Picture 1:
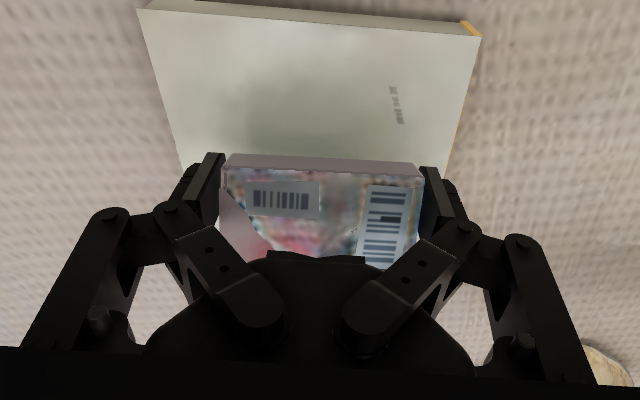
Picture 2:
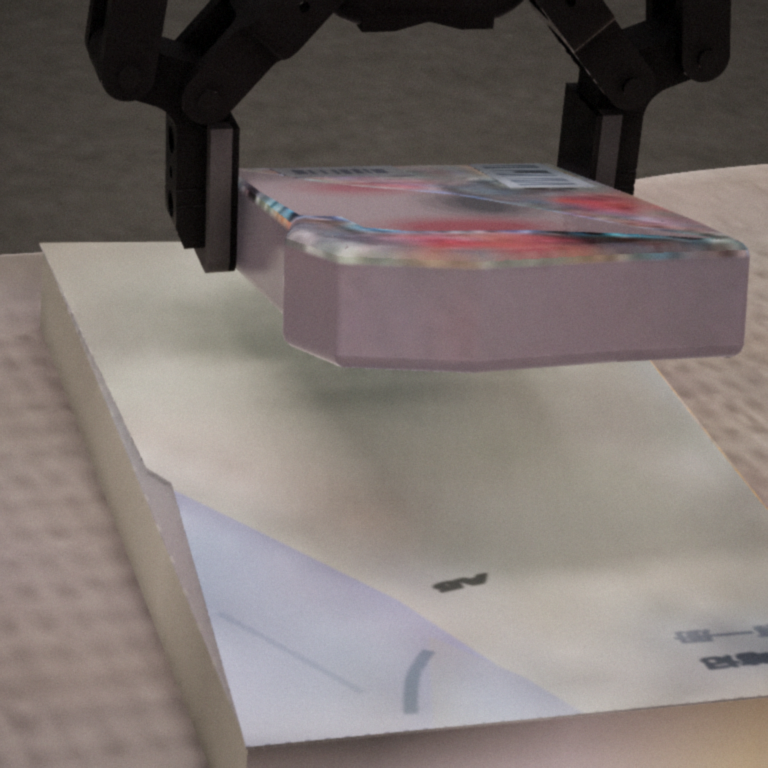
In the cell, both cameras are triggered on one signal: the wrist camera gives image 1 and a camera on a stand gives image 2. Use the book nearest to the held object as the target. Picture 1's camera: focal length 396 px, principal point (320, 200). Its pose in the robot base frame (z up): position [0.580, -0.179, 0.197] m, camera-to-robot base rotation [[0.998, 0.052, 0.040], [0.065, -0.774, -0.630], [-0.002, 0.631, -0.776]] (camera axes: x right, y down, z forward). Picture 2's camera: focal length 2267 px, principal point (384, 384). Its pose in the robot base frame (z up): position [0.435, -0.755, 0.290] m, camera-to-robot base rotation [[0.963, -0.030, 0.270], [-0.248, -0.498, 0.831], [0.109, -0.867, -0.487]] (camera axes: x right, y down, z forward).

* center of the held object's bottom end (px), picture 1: (309, 271)
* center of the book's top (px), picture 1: (311, 210)
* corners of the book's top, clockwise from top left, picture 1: (136, 10), (488, 18), (406, 319), (213, 317)
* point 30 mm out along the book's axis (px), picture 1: (310, 248)
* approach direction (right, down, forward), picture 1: [0.00, -0.63, 0.78]
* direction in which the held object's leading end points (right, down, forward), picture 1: [-0.01, -0.38, 0.92]
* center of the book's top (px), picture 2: (421, 434)
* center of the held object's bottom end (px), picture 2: (454, 311)
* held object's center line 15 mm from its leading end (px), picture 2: (456, 243)
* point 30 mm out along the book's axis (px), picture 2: (437, 320)
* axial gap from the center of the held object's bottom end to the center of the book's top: 37.3 mm
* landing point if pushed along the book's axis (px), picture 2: (433, 455)
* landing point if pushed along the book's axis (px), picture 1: (311, 222)
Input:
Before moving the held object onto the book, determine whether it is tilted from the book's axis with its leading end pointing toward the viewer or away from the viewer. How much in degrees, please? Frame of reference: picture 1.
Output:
away, 17°
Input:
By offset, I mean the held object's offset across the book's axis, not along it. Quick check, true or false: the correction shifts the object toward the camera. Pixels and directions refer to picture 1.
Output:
True
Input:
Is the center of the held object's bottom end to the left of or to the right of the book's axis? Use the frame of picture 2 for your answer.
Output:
right
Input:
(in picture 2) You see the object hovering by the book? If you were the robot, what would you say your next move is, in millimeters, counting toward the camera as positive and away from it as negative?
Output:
-8.5 mm
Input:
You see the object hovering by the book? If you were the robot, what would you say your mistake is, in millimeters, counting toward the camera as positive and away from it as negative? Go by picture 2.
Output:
+8.5 mm
